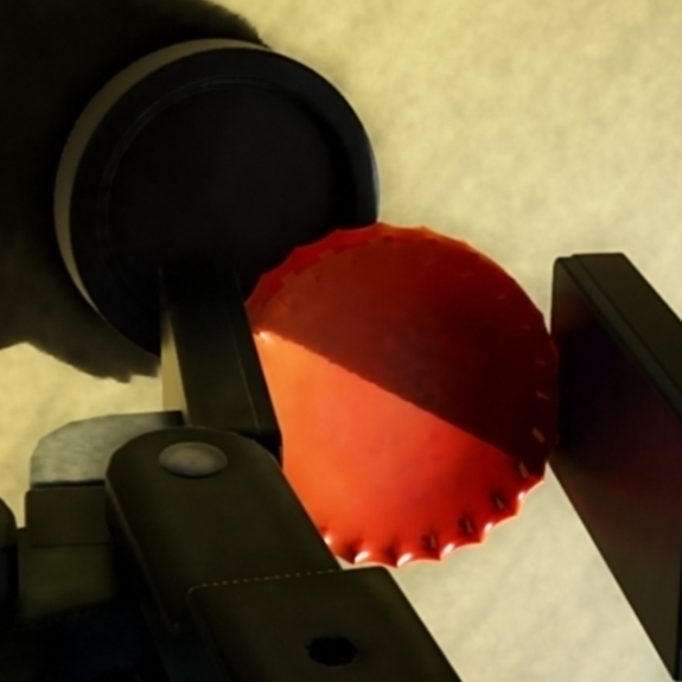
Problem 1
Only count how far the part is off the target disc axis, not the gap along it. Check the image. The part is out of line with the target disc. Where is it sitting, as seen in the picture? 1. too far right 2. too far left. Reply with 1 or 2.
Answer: 1
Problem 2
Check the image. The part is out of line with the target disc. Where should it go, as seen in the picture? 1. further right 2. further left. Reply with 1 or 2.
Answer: 2
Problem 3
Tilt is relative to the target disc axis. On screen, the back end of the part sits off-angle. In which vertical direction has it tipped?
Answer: Up
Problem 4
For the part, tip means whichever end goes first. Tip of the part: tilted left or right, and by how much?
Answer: Right by 13°
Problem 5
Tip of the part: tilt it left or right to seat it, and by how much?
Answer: Left by 13°
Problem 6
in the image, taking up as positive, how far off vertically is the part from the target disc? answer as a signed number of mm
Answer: -15.8 mm
